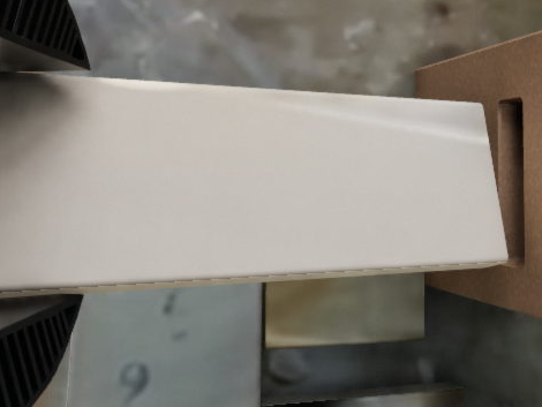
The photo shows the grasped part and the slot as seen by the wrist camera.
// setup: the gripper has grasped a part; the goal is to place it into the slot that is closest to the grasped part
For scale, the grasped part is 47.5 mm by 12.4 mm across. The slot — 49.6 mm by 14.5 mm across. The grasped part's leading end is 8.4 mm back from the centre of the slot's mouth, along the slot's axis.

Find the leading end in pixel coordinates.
(482, 184)

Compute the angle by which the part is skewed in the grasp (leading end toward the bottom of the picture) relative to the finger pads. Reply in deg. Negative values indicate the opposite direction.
0

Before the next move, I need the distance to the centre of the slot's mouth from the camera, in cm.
24.5 cm

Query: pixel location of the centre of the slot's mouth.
(510, 182)

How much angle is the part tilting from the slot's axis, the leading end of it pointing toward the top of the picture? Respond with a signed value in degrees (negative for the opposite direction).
0

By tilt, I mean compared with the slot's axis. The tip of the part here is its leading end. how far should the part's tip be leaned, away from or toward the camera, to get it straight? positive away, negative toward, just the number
-11°

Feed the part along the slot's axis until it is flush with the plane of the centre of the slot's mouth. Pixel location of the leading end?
(507, 184)

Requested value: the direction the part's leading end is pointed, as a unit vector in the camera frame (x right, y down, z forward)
[0.86, 0.03, 0.51]

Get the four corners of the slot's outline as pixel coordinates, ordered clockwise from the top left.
(497, 100), (522, 96), (524, 269), (499, 264)

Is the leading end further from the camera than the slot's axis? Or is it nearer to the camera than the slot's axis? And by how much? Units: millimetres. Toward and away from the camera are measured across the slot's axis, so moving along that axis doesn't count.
1.7 mm further

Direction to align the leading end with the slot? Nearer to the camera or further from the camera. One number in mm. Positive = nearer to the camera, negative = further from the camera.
1.7

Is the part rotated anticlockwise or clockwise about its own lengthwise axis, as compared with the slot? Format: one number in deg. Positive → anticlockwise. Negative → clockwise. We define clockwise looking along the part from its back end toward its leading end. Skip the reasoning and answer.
14

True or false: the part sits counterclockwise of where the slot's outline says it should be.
True.

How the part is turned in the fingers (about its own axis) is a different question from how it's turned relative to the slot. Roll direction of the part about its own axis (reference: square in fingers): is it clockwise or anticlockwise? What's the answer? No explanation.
Anticlockwise

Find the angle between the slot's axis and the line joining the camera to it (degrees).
60

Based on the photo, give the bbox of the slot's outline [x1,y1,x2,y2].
[497, 96, 524, 269]
